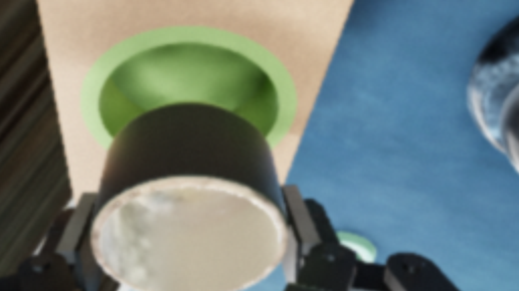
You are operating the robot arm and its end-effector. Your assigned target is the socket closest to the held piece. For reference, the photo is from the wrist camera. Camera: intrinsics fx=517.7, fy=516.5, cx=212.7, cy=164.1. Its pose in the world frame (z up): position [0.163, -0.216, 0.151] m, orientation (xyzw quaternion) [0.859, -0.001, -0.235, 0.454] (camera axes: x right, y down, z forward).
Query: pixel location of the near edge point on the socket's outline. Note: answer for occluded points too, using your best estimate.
[189, 42]

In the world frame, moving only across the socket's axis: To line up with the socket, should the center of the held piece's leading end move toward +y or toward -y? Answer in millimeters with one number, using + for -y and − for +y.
-12.6

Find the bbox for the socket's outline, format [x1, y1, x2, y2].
[98, 42, 278, 167]

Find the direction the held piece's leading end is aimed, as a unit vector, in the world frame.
[-0.47, -0.14, -0.87]

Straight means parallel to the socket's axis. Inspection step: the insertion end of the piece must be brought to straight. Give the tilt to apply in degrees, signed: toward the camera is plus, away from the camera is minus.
8°

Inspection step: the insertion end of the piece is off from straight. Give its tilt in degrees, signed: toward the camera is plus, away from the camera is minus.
-8°

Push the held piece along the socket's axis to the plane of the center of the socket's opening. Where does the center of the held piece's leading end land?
[190, 137]

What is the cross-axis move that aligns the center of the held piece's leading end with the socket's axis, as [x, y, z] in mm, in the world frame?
[2.7, 12.6, -1.3]

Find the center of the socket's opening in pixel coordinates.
[189, 113]

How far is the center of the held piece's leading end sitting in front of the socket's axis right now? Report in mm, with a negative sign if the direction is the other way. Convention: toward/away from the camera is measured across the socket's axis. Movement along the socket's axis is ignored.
-13.0

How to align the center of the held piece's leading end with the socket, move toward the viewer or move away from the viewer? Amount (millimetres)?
Toward, 13.0 mm

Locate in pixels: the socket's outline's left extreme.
[99, 113]

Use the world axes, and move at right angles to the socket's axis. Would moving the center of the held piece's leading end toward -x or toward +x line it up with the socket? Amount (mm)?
+x, 2.7 mm

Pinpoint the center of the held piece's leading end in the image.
[190, 152]

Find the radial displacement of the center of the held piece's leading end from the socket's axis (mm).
13.0 mm
